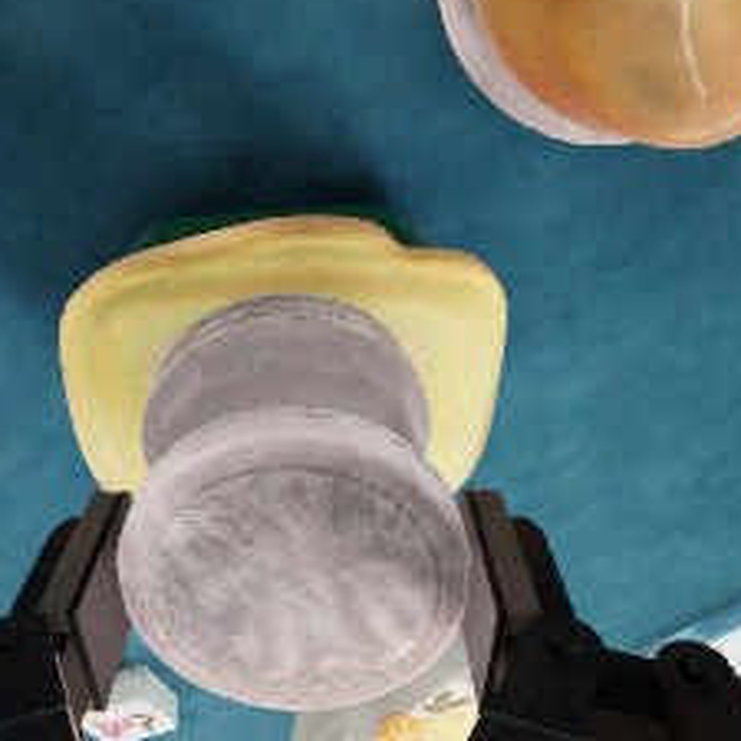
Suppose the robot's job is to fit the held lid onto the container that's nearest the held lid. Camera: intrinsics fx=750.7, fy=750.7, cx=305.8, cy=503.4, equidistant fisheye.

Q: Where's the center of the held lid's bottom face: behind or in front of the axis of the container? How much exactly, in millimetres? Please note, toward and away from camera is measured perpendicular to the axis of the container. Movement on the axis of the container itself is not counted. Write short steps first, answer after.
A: Leading end at (295, 560), container at (290, 470)
Gap along the axis ≈ 24.5 mm
Pushed straight on, it lands at (287, 467)
Its miss has a component of 3.0 px toward the viewer
Scale that way ≈ 3.49 px/mm
Offset = 3.0 / 3.49 = 0.9 mm
=> in front, 0.9 mm

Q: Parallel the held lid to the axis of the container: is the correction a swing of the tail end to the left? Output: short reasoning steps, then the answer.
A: Leading end at (295, 560)
10 mm back along its center line: (292, 595)
If it were straight, that would be at (299, 604)
The difference has a component of 5.4 px to the left
At about 5.77 px/mm, that's 5.4 / 5.77 = 0.9 mm
Its tail end leans asin(0.9 / 10) = 5° that way, so its leading end points to the right
=> no

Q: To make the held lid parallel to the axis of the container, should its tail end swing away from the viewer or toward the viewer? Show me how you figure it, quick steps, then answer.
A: If it were straight, the held lid would be seen about 51° from end-on
It's seen about 37° from end-on
Its tail end leans 51 - 37 = 14° toward the viewer, so its leading end points away from the viewer
=> away
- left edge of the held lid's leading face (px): (131, 564)
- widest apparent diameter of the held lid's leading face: 337 px
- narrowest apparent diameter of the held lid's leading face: 272 px
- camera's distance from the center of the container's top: 15.4 cm
